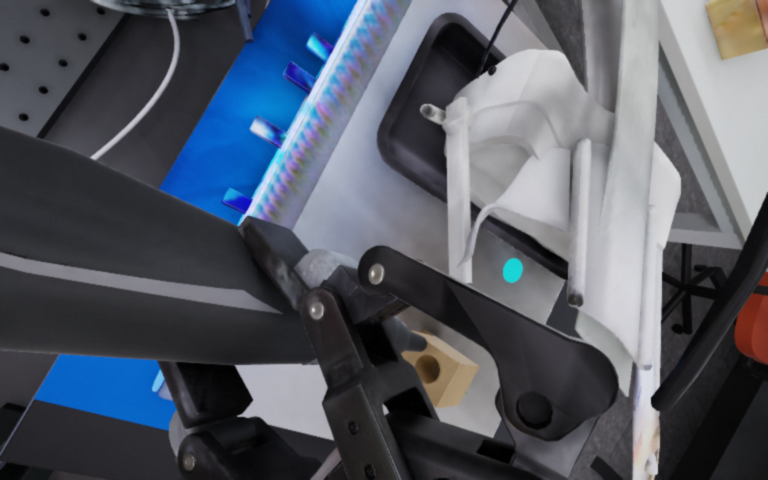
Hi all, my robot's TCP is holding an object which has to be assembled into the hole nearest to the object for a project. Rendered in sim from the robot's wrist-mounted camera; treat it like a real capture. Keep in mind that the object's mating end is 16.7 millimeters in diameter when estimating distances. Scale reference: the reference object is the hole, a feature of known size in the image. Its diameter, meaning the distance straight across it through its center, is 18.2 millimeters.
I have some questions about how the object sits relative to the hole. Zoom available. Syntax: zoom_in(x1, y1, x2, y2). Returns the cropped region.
zoom_in(360, 280, 490, 410)
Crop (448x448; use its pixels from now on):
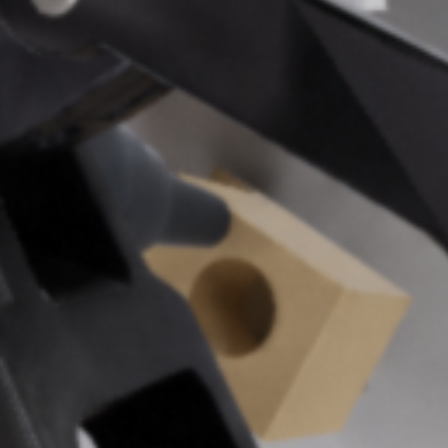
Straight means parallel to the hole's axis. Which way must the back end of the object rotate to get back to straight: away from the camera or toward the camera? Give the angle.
Toward the camera, 4°
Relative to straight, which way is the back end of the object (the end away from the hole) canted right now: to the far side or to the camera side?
Far side
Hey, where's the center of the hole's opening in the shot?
[231, 307]
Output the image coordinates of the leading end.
[206, 220]
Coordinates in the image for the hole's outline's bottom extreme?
[226, 357]
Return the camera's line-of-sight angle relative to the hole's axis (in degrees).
24
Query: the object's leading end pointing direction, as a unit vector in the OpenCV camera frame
[0.56, 0.34, 0.76]
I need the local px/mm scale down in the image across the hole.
5.5
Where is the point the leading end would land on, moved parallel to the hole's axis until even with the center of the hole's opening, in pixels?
[240, 227]
